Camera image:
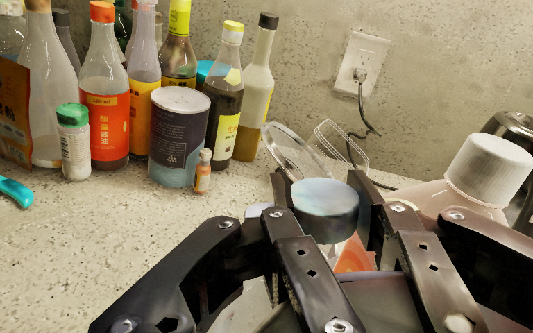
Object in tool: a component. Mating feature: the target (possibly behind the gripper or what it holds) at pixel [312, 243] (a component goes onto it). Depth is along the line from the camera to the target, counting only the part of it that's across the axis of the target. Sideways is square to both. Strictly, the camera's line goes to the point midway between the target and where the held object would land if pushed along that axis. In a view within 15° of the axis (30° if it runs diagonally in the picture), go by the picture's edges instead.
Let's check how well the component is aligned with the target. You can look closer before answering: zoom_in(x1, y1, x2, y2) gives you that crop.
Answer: zoom_in(250, 180, 380, 310)
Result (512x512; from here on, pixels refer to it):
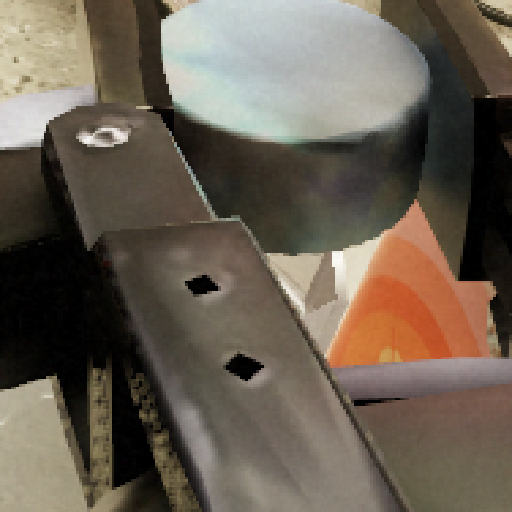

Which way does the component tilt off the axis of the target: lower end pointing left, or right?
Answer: Right

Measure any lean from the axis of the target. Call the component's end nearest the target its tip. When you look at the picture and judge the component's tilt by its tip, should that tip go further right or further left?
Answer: The tip should go further left.
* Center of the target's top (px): [244, 249]
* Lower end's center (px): [274, 164]
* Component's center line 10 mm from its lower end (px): [281, 91]
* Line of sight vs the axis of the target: 49 deg
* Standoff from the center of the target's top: 0.0134 m
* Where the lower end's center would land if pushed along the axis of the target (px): [242, 246]
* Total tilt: 13 deg
